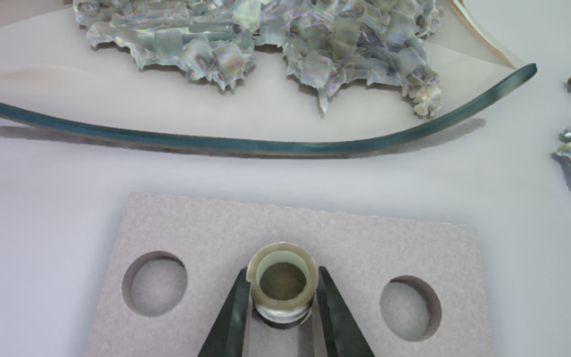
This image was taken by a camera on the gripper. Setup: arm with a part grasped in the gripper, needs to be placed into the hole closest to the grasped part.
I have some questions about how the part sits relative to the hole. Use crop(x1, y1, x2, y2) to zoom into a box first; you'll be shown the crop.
crop(200, 230, 320, 350)
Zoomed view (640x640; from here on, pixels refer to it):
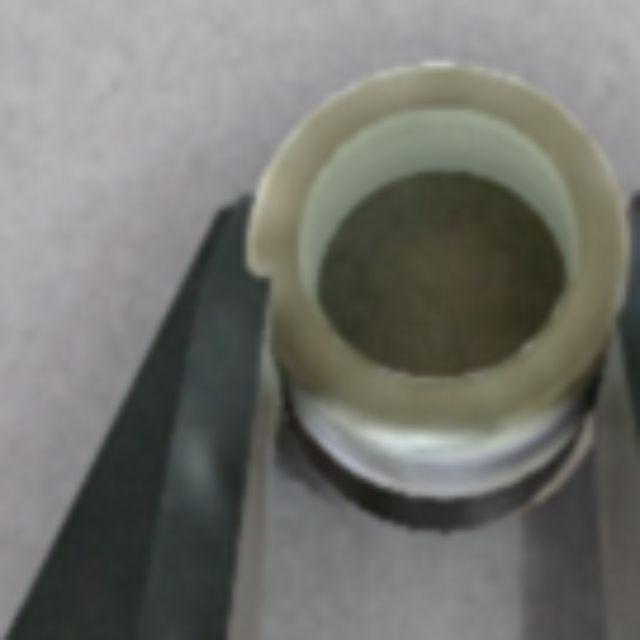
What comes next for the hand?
Tilt the part's top 5 degrees right and 11 degrees down in the image, pivoting on its lower end. Then guide it straight in.
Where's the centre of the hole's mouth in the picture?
(445, 347)
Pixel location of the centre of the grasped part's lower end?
(445, 331)
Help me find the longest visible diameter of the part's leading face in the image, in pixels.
333 px
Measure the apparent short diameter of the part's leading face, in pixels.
325 px
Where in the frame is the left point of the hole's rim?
(275, 346)
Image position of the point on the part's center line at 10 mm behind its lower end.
(439, 252)
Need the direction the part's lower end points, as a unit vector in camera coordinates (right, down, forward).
[0.02, 0.57, 0.82]
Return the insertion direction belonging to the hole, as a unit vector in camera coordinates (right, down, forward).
[-0.06, 0.40, 0.91]
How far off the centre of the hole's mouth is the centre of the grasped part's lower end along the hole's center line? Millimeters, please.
Can't tell exactly when looking along the axis: probably 0 to 11 mm. A side view would settle it.
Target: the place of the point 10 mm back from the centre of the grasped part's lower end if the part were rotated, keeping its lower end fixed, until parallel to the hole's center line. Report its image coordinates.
(459, 304)
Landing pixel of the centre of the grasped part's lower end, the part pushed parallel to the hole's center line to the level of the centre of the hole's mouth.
(440, 341)
